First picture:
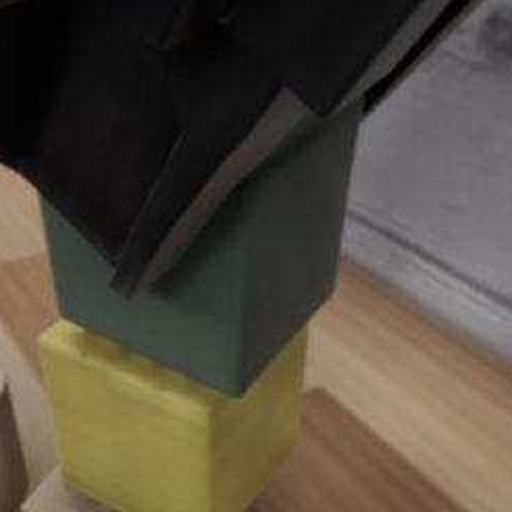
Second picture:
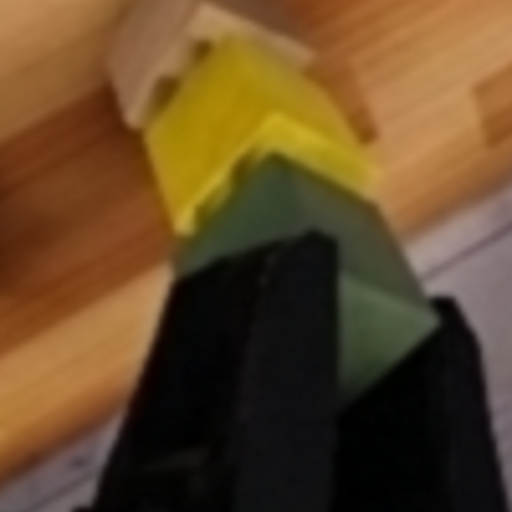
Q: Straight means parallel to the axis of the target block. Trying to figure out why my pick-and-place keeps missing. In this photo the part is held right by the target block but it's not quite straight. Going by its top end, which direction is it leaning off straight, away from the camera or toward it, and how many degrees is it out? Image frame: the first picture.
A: Toward the camera, 4°
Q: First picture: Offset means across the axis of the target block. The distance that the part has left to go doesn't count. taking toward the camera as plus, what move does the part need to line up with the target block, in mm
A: -2 mm
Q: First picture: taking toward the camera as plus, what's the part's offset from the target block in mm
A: +2 mm
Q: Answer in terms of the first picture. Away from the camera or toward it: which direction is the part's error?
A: Toward the camera.
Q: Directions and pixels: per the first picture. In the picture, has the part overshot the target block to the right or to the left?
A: It has overshot to the right.
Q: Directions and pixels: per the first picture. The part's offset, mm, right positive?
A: 3 mm
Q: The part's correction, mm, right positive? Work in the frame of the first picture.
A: -3 mm
